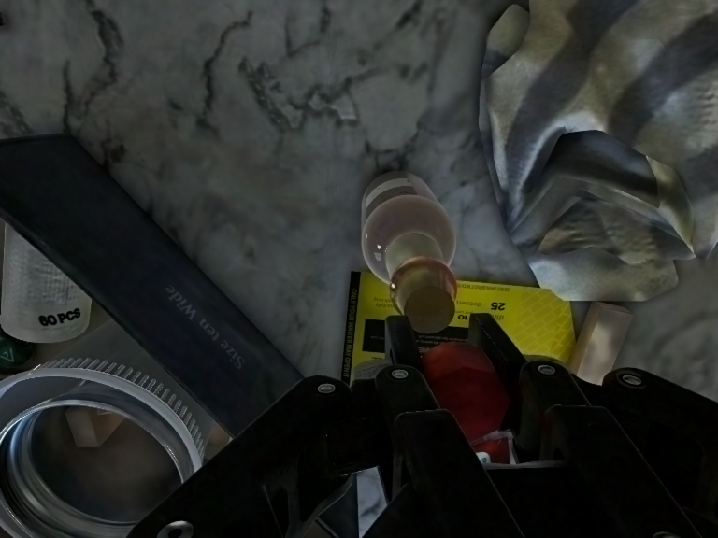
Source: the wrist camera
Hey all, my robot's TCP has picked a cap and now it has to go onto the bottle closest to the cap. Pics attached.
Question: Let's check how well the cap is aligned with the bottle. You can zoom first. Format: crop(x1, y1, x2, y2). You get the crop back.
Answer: crop(360, 260, 550, 450)
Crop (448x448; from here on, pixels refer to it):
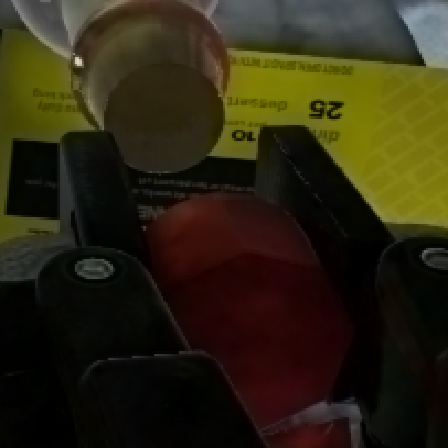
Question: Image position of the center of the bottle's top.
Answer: (164, 119)
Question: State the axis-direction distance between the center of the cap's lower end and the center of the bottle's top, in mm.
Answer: 34 mm
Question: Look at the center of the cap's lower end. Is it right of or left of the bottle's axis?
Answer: right
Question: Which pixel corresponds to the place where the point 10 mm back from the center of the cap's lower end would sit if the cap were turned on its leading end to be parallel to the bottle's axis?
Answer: (234, 323)
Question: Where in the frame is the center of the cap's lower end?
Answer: (219, 277)
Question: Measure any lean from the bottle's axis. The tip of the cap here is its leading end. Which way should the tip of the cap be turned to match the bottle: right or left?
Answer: Right
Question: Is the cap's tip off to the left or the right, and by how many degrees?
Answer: The left, 4°
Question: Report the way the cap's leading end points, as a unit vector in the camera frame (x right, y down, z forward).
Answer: [-0.05, -0.32, 0.95]
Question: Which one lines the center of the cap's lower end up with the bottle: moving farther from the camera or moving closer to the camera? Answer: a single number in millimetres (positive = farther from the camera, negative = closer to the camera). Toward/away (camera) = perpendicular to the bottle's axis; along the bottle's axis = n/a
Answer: -7
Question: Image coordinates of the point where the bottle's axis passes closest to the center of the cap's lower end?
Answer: (198, 232)
